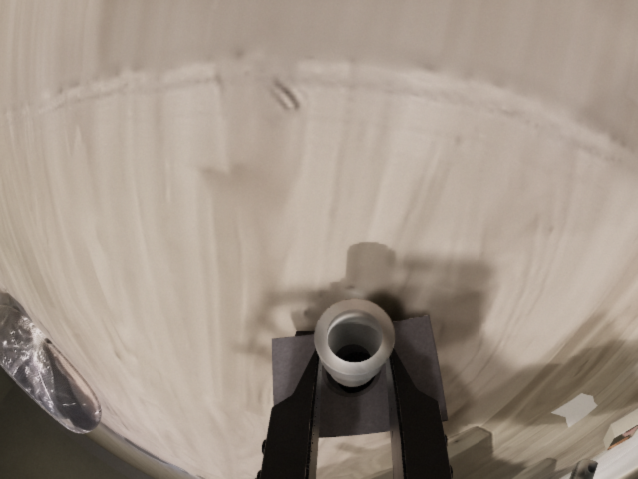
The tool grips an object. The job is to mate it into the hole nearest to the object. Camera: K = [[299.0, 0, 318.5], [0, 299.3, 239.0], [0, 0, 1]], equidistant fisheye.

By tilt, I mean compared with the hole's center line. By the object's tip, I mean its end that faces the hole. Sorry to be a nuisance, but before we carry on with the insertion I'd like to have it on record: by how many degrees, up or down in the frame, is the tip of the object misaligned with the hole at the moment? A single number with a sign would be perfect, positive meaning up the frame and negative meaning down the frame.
-2.2°

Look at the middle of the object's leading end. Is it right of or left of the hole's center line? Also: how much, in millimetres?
Right, 2.8 mm

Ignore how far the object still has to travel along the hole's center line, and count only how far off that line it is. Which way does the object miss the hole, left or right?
right

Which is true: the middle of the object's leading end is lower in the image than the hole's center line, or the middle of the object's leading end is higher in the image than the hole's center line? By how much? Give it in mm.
Higher, 0.1 mm

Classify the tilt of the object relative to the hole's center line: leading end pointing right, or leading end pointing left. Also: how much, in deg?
Left, 8.7°

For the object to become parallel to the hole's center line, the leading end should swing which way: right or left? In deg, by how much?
Right, 8.7°

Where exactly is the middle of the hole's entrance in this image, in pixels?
[350, 367]

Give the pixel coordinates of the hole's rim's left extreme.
[325, 369]

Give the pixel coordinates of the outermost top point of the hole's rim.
[350, 343]

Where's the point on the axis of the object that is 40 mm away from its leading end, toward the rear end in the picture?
[354, 337]

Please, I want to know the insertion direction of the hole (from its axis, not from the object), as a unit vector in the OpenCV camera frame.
[0.24, 0.52, 0.82]

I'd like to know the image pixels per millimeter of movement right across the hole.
2.2

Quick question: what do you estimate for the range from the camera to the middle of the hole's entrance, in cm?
14.1 cm

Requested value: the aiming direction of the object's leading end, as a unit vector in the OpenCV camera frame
[0.09, 0.56, 0.82]

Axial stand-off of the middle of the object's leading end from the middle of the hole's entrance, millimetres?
Unclear from nearly end-on: roughly 6 to 21 mm. A side view would settle it.

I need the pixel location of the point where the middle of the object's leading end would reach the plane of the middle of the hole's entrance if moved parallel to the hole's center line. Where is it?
[357, 367]
